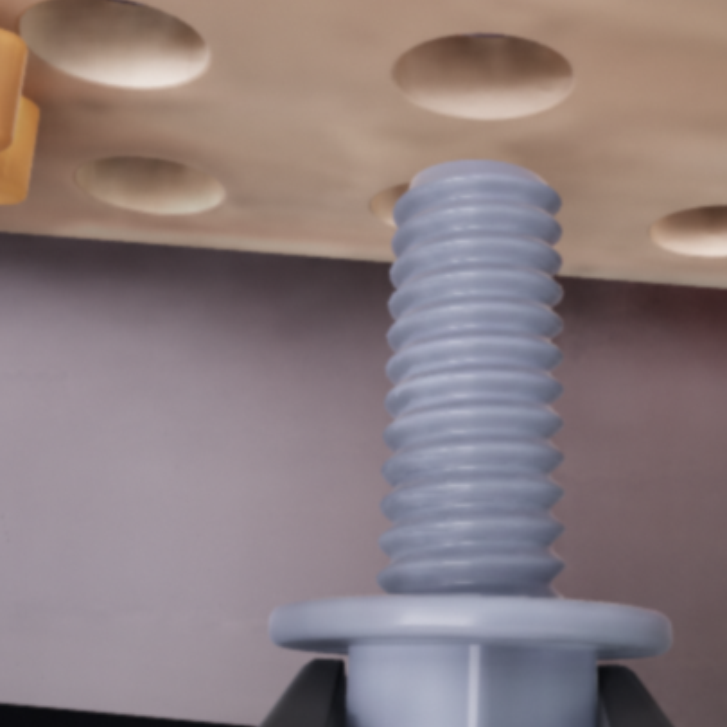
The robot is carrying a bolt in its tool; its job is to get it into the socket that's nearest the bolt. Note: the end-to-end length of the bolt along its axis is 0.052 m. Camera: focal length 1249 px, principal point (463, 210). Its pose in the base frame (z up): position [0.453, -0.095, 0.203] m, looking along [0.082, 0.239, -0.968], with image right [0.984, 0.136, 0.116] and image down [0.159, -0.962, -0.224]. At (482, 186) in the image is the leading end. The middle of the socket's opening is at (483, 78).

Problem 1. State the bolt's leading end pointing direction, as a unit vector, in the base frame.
[-0.10, 0.98, -0.16]
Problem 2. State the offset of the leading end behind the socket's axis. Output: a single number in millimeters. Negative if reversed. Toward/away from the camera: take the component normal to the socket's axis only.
1.7
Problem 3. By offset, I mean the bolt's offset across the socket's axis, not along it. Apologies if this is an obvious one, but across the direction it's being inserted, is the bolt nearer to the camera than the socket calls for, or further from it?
further
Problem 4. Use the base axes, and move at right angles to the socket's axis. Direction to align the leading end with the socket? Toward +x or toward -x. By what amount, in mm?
-x, 0.5 mm
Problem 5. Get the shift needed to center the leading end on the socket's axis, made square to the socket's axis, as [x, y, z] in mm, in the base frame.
[-0.5, 0.2, 1.6]
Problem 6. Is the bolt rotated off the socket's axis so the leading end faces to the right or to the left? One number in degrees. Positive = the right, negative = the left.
-1
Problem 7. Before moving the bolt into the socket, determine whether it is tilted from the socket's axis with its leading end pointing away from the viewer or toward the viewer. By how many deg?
0 degrees
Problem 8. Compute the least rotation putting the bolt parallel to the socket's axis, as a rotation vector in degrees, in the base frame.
[0, 0, -1]
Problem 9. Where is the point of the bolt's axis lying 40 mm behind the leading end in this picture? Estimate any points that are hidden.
(475, 631)
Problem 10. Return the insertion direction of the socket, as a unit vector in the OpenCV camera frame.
[0.03, -0.92, 0.38]
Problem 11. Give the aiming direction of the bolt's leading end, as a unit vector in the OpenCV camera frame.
[0.02, -0.92, 0.38]
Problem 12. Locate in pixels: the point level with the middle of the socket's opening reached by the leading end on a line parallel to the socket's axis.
(485, 86)
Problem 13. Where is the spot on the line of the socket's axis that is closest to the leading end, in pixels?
(479, 179)
